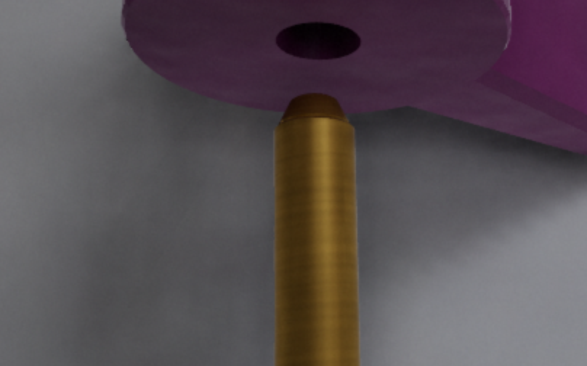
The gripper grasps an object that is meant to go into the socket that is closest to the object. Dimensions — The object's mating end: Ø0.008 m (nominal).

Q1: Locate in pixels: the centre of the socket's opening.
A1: (318, 41)
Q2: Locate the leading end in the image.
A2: (314, 99)
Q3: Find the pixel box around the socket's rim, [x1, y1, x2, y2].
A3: [275, 22, 360, 59]
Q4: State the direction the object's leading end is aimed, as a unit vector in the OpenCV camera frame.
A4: [-0.04, -0.94, 0.34]
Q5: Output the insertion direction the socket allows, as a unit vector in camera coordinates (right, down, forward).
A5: [-0.01, -0.92, 0.39]
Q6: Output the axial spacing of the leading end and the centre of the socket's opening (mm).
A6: 6.4
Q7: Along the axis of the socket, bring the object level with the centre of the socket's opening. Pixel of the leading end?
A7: (315, 42)
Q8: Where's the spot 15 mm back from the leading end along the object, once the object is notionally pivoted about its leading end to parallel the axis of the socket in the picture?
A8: (311, 244)
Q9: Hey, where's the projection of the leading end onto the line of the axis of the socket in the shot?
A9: (317, 99)
